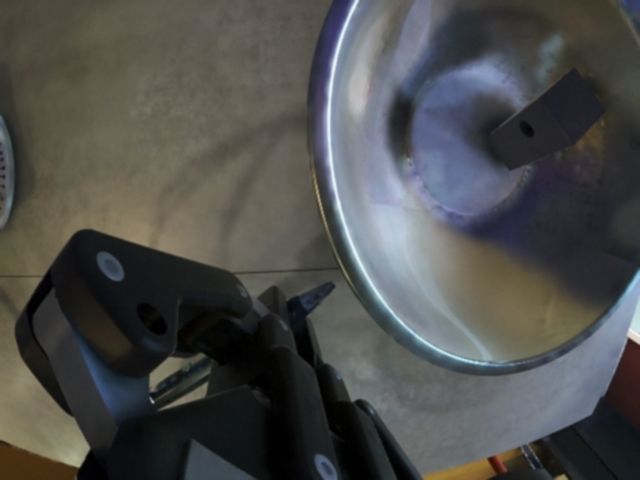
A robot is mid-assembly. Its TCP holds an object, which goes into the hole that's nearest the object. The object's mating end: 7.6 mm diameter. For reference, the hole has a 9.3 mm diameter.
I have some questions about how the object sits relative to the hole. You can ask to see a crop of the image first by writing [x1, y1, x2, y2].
[210, 30, 560, 380]
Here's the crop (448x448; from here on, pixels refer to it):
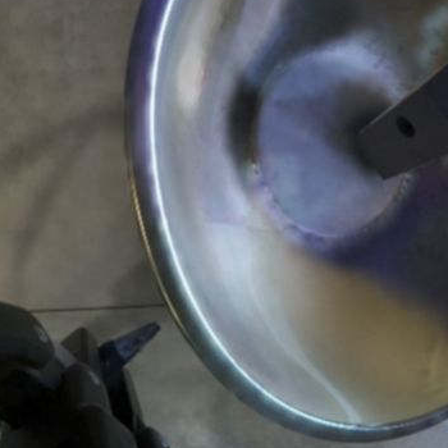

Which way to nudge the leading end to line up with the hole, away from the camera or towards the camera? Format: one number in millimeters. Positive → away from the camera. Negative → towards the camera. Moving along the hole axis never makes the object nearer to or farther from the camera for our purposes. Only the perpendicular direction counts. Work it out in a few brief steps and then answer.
Leading end at (158, 324), hole at (405, 126)
Gap along the axis ≈ 112.5 mm
Pushed straight in, it lands at (408, 122)
Its miss has a component of 5.9 px towards the camera
Scale that way ≈ 1.48 px/mm
Offset = 5.9 / 1.48 = 4.0 mm
Final answer: 4.0

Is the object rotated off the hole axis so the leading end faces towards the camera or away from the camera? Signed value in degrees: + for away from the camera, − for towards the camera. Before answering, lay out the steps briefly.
If it were straight, the object would be seen about 98° from end-on
It's seen about 103° from end-on
Its rear end leans 103 - 98 = 5° away from the camera, so its leading end points towards the camera
Final answer: -5
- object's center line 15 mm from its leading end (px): (121, 349)
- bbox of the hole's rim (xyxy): [395, 115, 414, 137]
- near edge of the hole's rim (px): (410, 122)
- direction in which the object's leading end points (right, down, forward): [0.79, -0.59, -0.19]
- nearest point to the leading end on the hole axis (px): (161, 324)
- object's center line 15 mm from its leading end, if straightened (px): (121, 351)
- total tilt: 5°
